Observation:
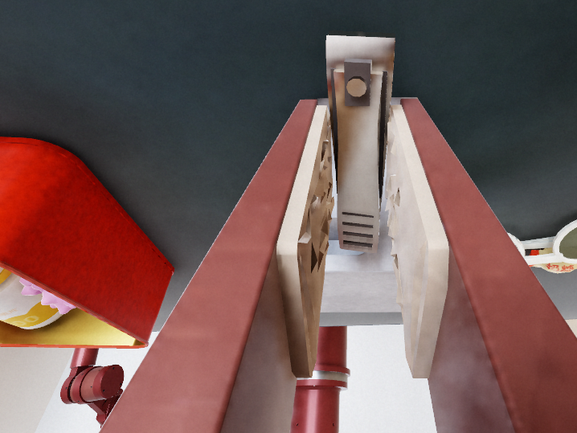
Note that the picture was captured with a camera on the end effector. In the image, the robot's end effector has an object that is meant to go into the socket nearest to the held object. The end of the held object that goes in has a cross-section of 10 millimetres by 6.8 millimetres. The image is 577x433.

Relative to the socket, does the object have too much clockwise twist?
Yes.
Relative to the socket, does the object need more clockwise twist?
No.
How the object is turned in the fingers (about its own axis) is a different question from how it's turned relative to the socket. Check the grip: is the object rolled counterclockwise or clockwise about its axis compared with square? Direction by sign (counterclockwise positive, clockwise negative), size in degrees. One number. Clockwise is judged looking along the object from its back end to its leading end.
-9
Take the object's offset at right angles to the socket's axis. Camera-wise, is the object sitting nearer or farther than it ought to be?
nearer
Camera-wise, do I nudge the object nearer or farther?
farther
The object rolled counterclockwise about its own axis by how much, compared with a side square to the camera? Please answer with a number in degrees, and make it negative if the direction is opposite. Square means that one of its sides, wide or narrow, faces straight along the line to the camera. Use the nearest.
-8
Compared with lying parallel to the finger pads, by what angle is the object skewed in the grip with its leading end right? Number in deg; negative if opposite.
0
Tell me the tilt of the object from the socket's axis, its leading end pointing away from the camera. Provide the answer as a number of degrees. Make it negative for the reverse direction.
-12
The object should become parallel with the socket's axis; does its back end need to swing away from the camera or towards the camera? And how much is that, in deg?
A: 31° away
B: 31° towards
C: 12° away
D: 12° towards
D
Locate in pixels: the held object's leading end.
(359, 244)
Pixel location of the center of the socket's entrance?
(340, 235)
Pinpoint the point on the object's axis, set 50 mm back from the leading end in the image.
(359, 61)
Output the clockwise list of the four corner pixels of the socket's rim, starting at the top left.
(316, 217), (365, 217), (365, 254), (313, 255)
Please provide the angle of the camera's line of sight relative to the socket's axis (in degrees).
26°
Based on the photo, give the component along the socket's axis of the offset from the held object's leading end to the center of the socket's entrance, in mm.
10.9 mm
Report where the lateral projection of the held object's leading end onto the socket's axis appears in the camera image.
(338, 217)
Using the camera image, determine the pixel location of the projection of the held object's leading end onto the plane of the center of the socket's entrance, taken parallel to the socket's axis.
(359, 260)
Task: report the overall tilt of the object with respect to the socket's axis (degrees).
12°
